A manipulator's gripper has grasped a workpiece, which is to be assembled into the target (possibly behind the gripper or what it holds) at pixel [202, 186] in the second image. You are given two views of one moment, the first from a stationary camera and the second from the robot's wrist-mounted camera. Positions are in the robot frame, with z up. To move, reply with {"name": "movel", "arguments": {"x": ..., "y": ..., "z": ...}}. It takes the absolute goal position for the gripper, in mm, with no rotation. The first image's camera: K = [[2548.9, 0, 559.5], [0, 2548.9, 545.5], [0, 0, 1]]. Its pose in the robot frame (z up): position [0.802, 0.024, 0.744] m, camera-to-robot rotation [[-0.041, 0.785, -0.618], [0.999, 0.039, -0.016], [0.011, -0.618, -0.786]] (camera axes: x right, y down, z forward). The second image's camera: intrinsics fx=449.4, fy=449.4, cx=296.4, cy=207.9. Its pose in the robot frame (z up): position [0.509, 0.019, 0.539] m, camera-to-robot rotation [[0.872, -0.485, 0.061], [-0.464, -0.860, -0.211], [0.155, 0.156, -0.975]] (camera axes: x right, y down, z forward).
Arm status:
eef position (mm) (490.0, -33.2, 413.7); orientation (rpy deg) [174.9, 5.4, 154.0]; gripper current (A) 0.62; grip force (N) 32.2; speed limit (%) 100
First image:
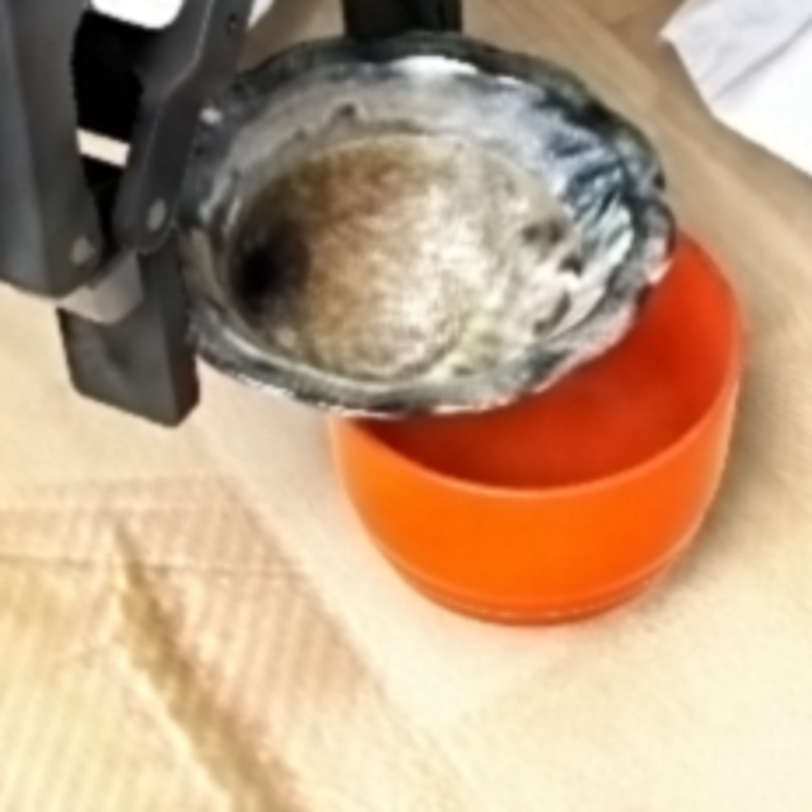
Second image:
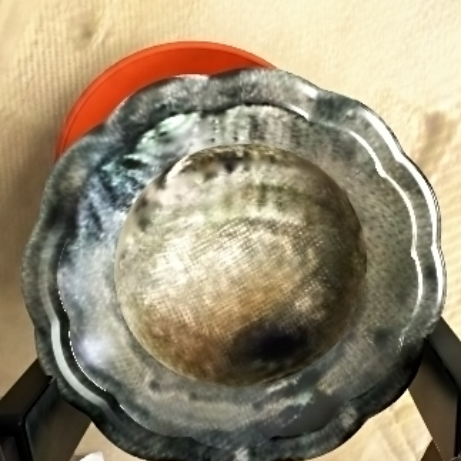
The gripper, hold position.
{"name": "movel", "arguments": {"x": 490.0, "y": -33.2, "z": 413.7}}
